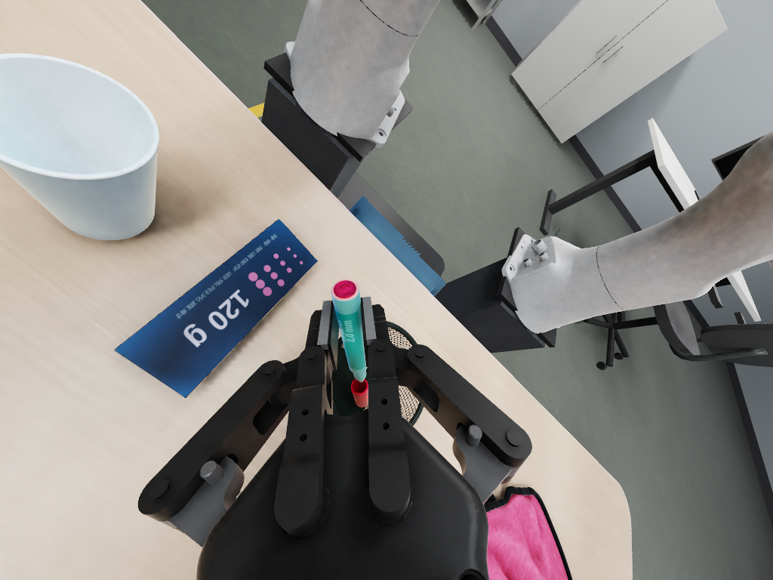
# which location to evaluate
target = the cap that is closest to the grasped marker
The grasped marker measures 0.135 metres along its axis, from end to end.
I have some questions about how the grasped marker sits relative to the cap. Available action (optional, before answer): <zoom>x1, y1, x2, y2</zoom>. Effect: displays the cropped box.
<zoom>300, 330, 400, 430</zoom>
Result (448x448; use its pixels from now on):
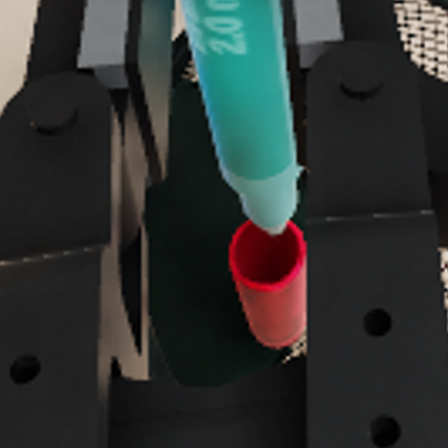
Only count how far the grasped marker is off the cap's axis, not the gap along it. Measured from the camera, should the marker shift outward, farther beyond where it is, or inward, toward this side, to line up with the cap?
Inward
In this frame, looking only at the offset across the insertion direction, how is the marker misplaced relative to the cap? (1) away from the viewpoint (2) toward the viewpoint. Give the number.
1
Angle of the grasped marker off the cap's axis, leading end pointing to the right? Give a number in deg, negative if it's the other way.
1
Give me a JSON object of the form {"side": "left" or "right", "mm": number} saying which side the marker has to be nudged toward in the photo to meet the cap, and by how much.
{"side": "left", "mm": 2.5}
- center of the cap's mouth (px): (266, 251)
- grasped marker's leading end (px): (275, 228)
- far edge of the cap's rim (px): (262, 219)
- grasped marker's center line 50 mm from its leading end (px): (256, 122)
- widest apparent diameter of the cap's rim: 67 px
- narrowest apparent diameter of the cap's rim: 62 px
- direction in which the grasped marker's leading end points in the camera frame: [0.00, 0.64, 0.77]
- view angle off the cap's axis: 21 degrees
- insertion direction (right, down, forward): [-0.01, 0.65, 0.76]
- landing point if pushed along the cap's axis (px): (277, 240)
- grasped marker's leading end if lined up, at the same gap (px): (264, 239)
